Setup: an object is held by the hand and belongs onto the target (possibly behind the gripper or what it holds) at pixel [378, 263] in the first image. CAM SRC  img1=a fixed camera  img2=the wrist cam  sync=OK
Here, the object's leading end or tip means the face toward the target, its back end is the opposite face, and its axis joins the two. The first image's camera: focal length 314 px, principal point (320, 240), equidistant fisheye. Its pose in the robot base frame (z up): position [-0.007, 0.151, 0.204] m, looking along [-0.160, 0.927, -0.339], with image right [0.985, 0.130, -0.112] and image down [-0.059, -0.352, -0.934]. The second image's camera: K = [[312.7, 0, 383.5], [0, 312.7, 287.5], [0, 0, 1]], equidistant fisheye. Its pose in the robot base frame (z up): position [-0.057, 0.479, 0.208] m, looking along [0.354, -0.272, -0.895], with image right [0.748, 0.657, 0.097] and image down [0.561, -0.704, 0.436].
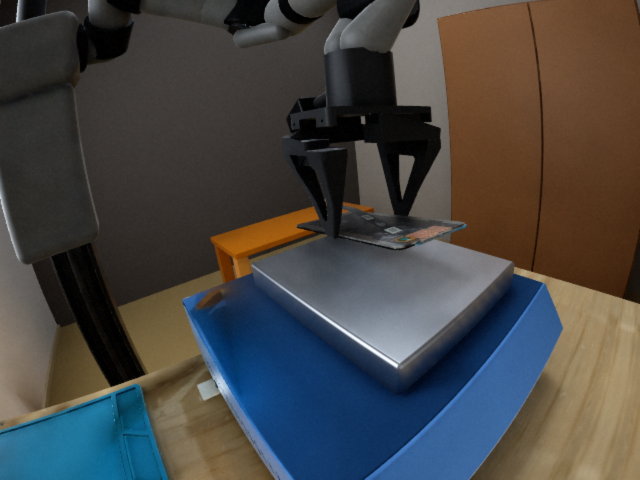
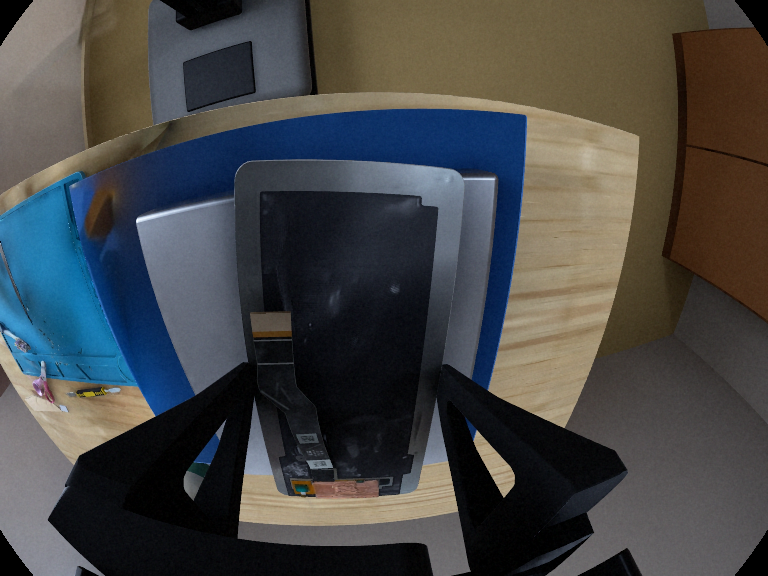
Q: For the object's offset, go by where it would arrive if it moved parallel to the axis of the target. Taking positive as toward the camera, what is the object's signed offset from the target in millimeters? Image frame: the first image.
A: -25.5 mm

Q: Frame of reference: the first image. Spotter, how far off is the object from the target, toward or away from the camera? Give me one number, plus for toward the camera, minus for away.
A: -25.5 mm

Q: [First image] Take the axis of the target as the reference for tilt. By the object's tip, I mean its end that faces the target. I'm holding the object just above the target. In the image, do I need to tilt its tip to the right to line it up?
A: No

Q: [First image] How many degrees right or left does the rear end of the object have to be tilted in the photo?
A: 4° right.

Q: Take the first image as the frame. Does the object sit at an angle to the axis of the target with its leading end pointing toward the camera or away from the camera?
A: Toward

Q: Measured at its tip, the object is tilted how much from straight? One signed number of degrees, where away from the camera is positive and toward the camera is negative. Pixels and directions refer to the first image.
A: -6°

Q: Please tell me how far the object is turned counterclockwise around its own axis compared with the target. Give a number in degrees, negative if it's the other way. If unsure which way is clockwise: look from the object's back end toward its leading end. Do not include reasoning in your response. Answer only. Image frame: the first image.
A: -5
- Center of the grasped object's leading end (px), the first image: (369, 226)
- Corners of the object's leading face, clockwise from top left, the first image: (294, 227), (353, 212), (470, 225), (400, 252)
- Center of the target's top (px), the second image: (323, 381)
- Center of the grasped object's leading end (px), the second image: (346, 380)
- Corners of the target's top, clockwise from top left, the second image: (130, 206), (499, 177), (451, 465), (239, 474)
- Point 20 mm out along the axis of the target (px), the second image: (320, 411)
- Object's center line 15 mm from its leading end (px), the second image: (347, 405)
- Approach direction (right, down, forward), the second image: [-0.10, -0.44, 0.89]
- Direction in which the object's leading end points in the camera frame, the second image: [-0.12, -0.32, 0.94]
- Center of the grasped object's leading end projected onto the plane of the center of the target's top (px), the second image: (346, 344)
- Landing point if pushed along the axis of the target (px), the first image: (371, 252)

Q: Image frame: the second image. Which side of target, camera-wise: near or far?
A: Near.

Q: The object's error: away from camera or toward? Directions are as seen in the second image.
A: Toward the camera.
